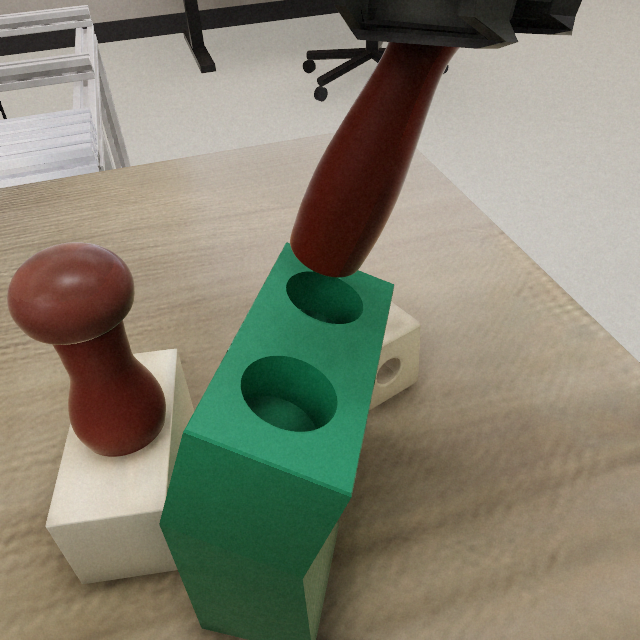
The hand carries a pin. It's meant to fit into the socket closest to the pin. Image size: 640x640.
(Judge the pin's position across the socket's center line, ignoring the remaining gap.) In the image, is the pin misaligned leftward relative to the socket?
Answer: Yes

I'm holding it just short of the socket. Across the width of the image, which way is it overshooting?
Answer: To the left.

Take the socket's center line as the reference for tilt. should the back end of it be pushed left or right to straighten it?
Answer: left

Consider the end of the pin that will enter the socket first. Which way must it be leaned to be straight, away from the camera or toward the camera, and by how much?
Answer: Toward the camera, 6.1°

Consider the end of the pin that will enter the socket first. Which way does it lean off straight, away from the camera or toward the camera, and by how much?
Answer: Away from the camera, 6.1°
